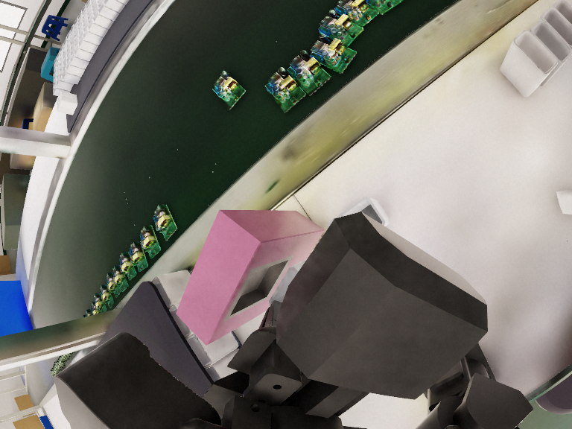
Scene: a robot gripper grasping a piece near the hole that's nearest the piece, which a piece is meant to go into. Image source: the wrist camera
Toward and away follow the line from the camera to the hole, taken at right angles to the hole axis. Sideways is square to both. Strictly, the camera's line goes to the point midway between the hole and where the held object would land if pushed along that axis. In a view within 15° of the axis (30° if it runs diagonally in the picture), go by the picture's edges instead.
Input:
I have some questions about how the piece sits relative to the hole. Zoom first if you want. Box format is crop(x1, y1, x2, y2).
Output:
crop(190, 200, 350, 360)
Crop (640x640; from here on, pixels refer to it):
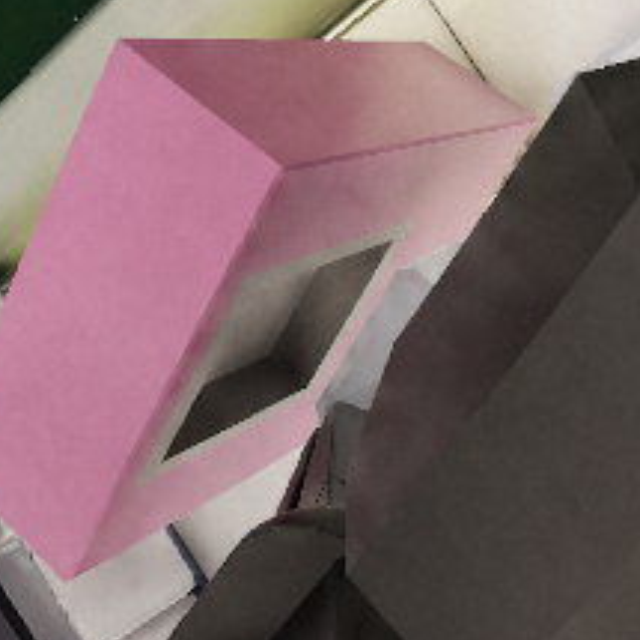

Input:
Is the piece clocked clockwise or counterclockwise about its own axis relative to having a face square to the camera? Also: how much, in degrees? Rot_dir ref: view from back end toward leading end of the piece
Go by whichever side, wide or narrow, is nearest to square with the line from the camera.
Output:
35° counterclockwise

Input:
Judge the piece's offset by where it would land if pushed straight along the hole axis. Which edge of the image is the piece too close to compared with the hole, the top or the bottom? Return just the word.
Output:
top

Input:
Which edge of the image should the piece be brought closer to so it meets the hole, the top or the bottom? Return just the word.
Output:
bottom

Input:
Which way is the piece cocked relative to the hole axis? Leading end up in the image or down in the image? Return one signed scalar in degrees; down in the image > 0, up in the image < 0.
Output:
-5

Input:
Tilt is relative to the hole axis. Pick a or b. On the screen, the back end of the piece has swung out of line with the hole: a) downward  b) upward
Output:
a

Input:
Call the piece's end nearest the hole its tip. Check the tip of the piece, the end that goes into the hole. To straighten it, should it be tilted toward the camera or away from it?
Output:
Toward the camera

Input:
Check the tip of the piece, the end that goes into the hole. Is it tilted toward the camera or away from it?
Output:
Away from it

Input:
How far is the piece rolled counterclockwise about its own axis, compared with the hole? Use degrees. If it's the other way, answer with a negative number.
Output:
10

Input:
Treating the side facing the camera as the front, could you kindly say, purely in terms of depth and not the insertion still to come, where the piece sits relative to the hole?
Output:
Behind it

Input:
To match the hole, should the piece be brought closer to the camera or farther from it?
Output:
Closer
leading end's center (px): (434, 297)
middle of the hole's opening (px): (284, 345)
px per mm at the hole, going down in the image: 5.7
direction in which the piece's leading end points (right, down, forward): [-0.71, -0.58, 0.41]
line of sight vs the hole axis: 73°
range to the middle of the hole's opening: 19.2 cm
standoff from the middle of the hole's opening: 15 mm
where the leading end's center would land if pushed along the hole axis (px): (369, 248)
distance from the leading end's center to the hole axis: 23 mm
